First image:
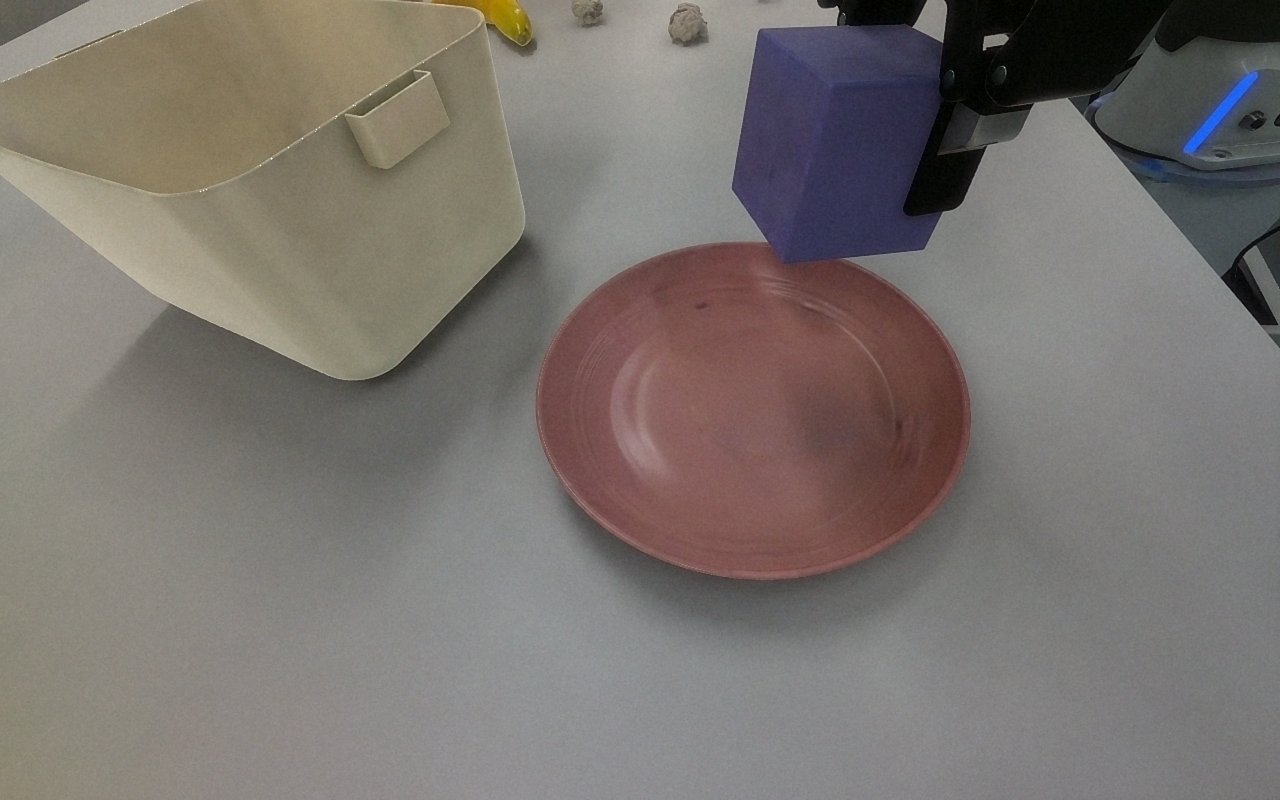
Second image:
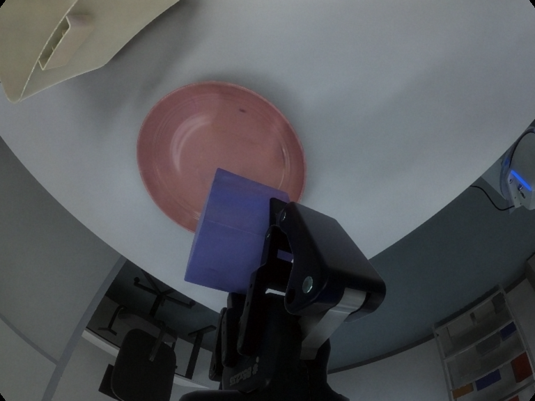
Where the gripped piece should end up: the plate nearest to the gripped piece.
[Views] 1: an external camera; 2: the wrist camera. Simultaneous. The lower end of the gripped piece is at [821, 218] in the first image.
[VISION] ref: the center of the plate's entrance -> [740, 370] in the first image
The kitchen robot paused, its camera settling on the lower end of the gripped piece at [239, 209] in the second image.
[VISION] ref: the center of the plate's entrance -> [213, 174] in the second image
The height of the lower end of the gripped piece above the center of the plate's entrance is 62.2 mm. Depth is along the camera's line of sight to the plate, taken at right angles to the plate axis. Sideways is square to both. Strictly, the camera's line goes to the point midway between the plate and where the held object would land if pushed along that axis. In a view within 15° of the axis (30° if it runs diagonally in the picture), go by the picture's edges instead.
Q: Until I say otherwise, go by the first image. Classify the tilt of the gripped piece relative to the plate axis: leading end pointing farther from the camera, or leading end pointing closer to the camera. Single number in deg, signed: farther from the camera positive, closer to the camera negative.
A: -7.1
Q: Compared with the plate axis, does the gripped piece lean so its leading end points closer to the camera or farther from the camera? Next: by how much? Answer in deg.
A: 7.1 degrees closer
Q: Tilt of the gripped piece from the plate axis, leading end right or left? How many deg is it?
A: 5.4 degrees left
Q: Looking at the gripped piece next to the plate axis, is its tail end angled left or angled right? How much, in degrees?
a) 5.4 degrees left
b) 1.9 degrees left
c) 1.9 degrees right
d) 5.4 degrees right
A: d
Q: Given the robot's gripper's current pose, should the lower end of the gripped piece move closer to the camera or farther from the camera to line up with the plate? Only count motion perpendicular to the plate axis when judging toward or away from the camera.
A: closer
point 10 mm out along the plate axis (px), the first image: [741, 356]
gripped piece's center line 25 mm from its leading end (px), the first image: [839, 156]
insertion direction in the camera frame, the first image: [0.10, 0.60, 0.80]
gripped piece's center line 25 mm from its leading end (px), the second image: [238, 229]
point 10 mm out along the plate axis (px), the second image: [210, 179]
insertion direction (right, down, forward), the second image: [0.10, -0.56, 0.82]
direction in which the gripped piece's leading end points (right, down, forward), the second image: [-0.06, -0.56, 0.83]
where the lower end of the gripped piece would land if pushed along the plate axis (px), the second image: [251, 174]
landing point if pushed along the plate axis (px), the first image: [800, 324]
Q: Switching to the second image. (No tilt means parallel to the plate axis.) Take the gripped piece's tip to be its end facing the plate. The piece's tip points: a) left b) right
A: a
